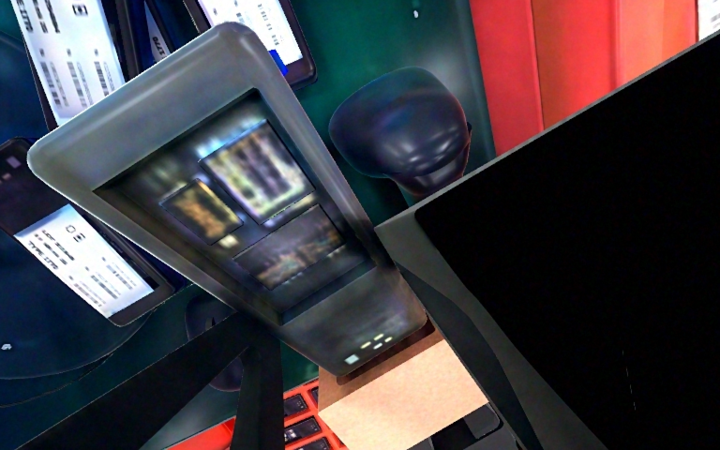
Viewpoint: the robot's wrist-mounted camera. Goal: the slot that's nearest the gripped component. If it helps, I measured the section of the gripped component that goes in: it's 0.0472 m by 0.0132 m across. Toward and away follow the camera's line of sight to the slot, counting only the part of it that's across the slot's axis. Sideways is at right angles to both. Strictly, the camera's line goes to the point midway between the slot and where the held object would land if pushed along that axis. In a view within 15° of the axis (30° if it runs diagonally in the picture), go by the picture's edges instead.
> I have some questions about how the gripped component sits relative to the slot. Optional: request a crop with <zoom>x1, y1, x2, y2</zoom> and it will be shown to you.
<zoom>70, 20, 500, 450</zoom>
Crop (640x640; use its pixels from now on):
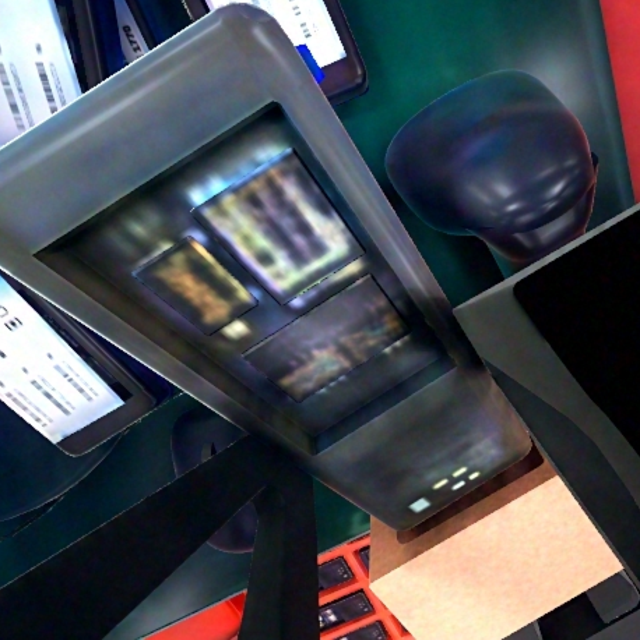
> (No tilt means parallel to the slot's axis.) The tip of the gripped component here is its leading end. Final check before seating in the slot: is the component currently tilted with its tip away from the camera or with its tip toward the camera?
It is tilted with its tip 16.5° away from the camera.
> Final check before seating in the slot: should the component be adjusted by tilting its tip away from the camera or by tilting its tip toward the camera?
It should be adjusted by tilting its tip 16.5° toward the camera.
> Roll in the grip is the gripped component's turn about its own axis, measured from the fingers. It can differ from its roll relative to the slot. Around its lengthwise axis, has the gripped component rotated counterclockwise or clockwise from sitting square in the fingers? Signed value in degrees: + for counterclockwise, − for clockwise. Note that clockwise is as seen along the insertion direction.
1.5
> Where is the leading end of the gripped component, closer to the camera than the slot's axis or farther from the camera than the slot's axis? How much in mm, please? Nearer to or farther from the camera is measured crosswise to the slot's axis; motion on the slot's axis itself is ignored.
0.1 mm closer
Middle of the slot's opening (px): [466, 484]
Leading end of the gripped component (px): [461, 476]
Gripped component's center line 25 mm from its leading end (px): [423, 436]
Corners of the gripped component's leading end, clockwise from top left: [395, 497], [514, 422], [534, 454], [404, 535]
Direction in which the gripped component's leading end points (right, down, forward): [0.45, 0.69, 0.57]
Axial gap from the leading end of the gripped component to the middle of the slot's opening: 3.4 mm
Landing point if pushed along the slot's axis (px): [466, 484]
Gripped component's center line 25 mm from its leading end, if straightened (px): [420, 416]
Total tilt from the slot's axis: 17.3°
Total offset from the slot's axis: 0.1 mm
